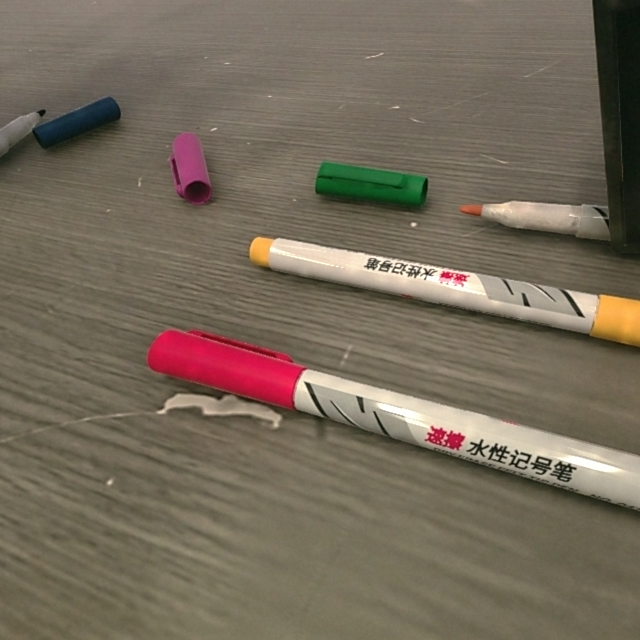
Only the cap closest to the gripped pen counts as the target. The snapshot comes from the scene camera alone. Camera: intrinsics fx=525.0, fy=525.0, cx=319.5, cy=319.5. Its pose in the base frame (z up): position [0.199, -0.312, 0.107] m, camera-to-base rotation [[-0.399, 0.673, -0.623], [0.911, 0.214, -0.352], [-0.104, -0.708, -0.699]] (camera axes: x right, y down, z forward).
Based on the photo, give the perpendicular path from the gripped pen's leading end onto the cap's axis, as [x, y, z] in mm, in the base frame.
[-7.3, 0.0, -0.2]
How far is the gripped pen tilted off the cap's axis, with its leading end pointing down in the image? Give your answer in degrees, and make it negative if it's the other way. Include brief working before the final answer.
Leading end at [459, 208]
30 mm back along its center line: [557, 218]
If it were straight, that would be at [556, 222]
The difference has a component of 4.5 px up in the image
At about 3.31 px/mm, that's 4.5 / 3.31 = 1.4 mm
Its tail end leans asin(1.4 / 30) = 3° that way, so its leading end points down in the image
Final answer: 3
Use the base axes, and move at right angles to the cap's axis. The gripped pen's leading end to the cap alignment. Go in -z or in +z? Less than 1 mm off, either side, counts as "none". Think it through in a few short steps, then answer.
Move down in the image ≈ -3.8 mm, along [0.54, -0.01, -0.84]
Move away from the camera ≈ 6.2 mm, along [-0.84, 0.00, -0.54]
z: -3.8 × -0.84 + 6.2 × -0.54 = -0.2 mm
Final answer: none
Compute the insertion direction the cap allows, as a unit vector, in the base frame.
[0.00, -1.00, 0.01]
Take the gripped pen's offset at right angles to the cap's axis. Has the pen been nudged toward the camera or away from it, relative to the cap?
Toward it
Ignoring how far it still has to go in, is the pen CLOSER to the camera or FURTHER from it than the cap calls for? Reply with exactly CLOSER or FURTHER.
CLOSER
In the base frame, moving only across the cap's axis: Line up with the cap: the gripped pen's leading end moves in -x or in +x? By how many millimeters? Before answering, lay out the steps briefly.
Move down in the image ≈ -3.8 mm, along [0.54, -0.01, -0.84]
Move away from the camera ≈ 6.2 mm, along [-0.84, 0.00, -0.54]
x: -3.8 × 0.54 + 6.2 × -0.84 = -7.3 mm
Final answer: -x, 7.3 mm
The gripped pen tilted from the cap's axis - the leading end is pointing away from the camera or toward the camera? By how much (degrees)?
toward, 3°
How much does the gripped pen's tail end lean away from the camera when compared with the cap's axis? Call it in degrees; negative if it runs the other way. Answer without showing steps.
3
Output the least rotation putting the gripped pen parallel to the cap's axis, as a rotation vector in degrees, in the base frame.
[-1, 0, -4]
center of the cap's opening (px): [424, 192]
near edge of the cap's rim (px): [421, 191]
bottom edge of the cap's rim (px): [422, 205]
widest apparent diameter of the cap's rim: 27 px
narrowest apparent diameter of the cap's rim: 5 px
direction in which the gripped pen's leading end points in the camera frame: [-0.93, -0.17, 0.32]
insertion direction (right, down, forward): [-0.91, -0.22, 0.35]
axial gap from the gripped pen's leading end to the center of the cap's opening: 13.9 mm
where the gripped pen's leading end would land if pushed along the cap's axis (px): [418, 202]
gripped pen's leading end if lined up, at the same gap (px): [464, 197]
